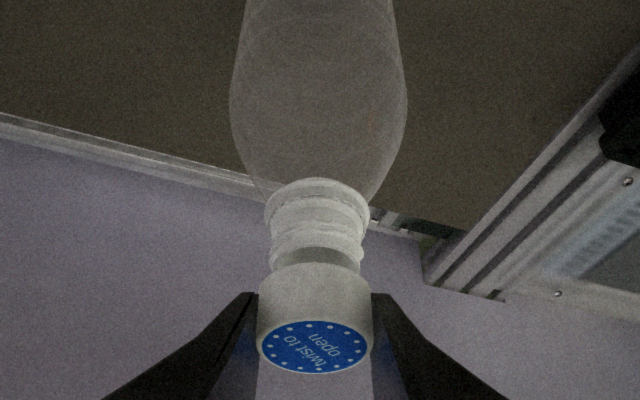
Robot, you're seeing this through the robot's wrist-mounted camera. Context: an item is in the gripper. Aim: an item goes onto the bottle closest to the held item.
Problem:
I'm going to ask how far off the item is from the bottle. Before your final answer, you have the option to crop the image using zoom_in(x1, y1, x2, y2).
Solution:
zoom_in(240, 190, 420, 370)
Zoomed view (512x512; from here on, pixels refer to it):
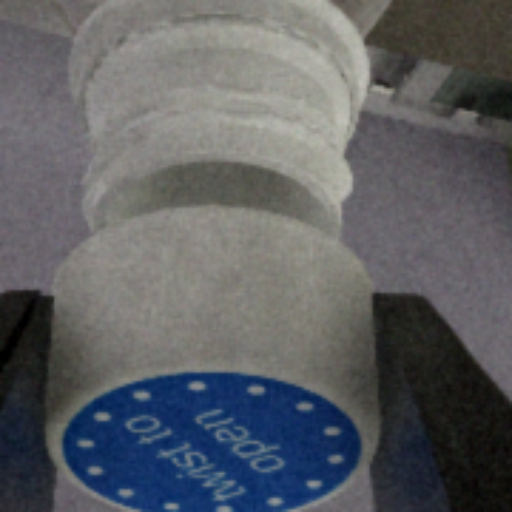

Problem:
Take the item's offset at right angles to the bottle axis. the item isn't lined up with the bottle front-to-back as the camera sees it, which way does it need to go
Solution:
back, away from the camera

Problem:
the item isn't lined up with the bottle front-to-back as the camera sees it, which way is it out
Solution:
forward, toward the camera

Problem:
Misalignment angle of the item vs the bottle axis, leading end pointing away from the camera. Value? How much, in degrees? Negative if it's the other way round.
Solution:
+1

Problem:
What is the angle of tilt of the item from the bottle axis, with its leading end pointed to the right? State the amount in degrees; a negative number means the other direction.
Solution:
0
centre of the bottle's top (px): (216, 230)
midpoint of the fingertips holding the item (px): (213, 280)
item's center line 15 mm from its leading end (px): (211, 446)
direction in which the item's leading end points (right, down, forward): [0.00, -0.73, 0.69]
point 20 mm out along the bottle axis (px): (213, 412)
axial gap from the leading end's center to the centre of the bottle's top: 10 mm
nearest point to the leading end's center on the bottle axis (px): (215, 313)
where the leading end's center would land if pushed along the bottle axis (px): (214, 218)
